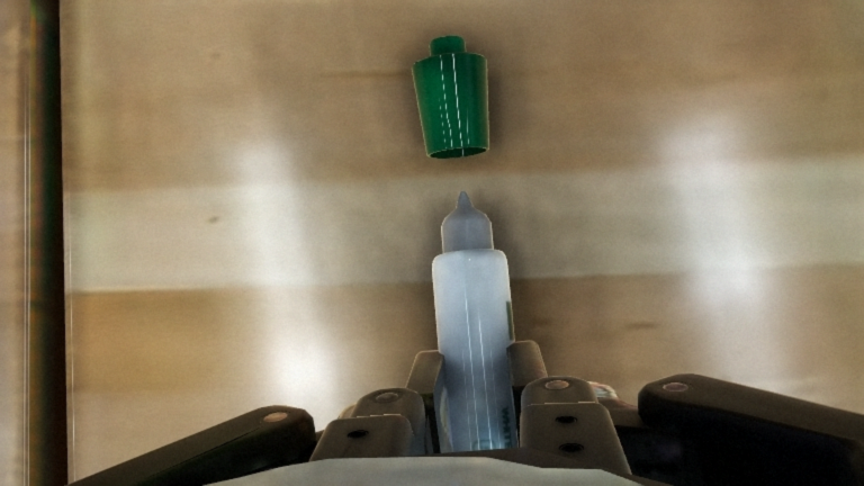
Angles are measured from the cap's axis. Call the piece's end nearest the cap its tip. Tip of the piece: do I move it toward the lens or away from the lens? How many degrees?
Toward the lens, 6.7°

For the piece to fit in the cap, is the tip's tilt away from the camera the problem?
Yes

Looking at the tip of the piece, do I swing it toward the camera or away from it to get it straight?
Toward
